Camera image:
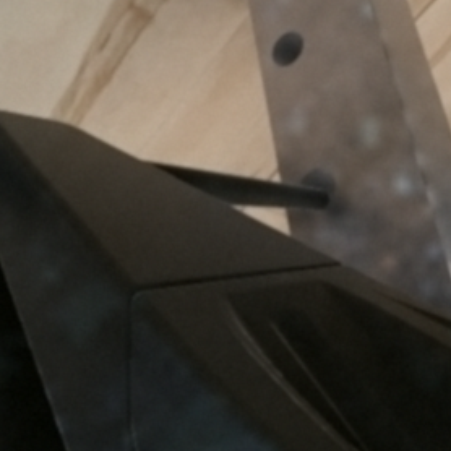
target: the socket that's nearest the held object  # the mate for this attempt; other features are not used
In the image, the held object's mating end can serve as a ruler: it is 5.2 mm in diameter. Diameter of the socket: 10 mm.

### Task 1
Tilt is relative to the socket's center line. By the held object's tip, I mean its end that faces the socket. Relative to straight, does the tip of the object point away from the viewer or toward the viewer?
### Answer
away
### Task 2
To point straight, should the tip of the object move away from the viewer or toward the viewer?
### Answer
toward
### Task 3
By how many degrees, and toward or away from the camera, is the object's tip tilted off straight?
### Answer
5 degrees, away from the camera.
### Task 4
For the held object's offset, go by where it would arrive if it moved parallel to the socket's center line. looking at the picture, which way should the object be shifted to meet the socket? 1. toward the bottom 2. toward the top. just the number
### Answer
2
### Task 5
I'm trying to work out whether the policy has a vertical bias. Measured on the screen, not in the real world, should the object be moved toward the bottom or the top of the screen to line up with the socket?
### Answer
Top
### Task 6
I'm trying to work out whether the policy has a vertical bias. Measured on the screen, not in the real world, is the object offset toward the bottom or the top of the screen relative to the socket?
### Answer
Bottom
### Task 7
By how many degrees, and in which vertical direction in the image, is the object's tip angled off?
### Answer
8° up
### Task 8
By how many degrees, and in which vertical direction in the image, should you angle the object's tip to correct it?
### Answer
8° down
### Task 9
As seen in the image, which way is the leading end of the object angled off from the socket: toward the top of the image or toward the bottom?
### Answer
top
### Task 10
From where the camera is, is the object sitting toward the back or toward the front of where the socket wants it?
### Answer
front
